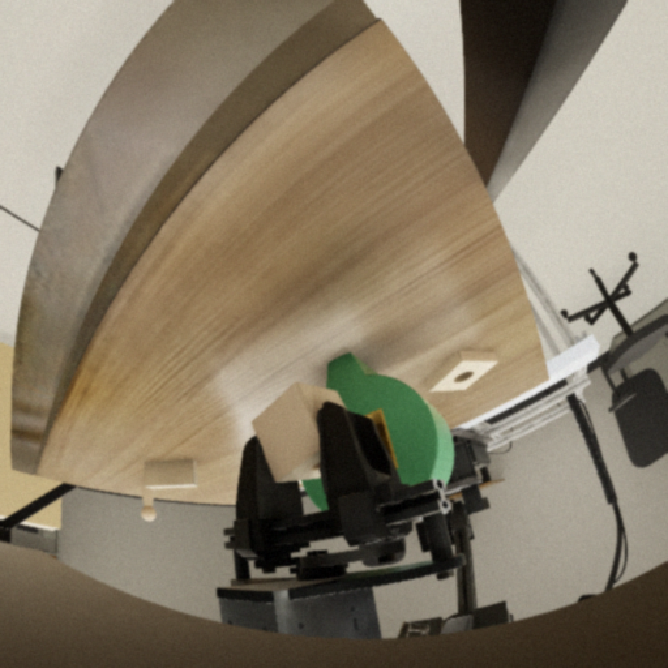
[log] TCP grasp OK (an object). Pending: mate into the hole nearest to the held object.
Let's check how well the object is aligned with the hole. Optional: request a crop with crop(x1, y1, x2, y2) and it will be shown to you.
crop(250, 370, 430, 550)
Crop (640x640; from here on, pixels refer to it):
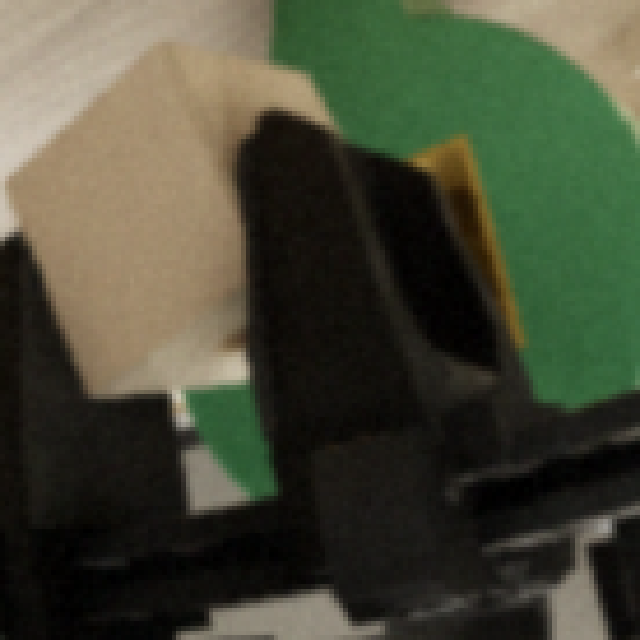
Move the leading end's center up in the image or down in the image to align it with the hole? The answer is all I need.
down
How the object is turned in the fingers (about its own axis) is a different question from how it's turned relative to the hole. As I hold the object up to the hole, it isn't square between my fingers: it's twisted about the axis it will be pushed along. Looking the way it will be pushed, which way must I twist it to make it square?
Clockwise
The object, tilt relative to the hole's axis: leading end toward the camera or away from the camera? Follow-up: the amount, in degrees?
1 degree toward
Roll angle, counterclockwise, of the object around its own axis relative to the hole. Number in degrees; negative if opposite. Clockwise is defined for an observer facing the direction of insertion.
+13
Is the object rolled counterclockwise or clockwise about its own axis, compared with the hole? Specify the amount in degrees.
13 degrees counterclockwise
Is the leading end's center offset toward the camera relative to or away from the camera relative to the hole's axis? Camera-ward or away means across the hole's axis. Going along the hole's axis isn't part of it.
away
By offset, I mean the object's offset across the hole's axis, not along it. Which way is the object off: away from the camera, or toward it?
away
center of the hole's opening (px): [390, 276]
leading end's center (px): [276, 230]
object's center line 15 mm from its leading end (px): [203, 228]
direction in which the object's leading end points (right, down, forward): [0.57, 0.26, 0.78]
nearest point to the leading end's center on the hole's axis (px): [286, 247]
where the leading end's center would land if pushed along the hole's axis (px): [381, 262]
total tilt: 9 degrees
